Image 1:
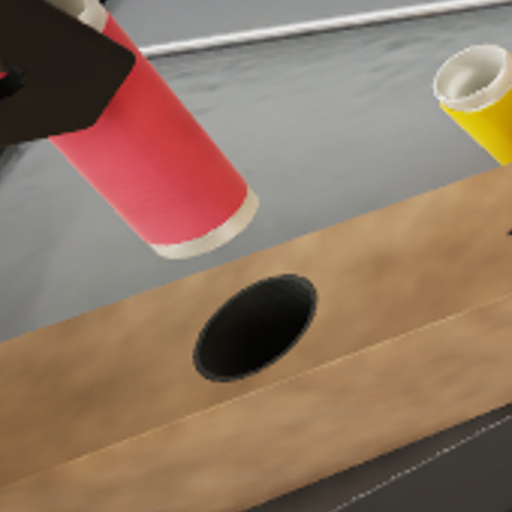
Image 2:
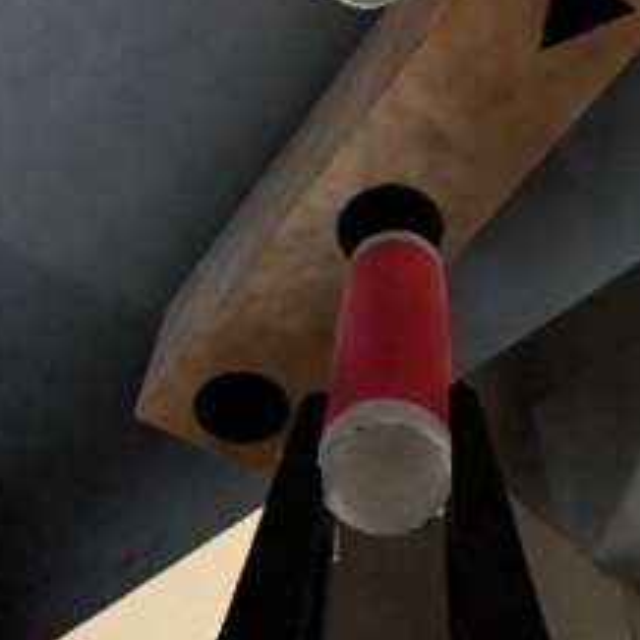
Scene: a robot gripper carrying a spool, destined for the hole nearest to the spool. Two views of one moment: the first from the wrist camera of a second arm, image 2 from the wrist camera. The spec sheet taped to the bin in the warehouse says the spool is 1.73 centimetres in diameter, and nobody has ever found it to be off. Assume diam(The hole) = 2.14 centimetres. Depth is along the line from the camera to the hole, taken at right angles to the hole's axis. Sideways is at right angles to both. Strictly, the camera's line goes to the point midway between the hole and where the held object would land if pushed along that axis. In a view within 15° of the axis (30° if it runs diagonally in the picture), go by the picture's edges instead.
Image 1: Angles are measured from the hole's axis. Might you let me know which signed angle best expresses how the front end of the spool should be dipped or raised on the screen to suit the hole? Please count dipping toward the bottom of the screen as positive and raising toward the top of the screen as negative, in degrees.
-10°
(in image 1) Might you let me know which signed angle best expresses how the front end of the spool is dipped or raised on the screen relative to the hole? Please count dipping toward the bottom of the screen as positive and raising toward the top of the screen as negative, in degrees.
+10°
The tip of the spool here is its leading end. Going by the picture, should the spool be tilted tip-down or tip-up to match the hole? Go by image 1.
tip-up
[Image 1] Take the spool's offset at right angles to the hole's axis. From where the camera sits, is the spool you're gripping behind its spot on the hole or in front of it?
In front
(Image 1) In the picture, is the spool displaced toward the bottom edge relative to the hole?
No
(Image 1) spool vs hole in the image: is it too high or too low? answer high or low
high
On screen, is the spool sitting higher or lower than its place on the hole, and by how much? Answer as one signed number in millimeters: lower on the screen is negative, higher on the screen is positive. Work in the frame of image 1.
+10.4 mm
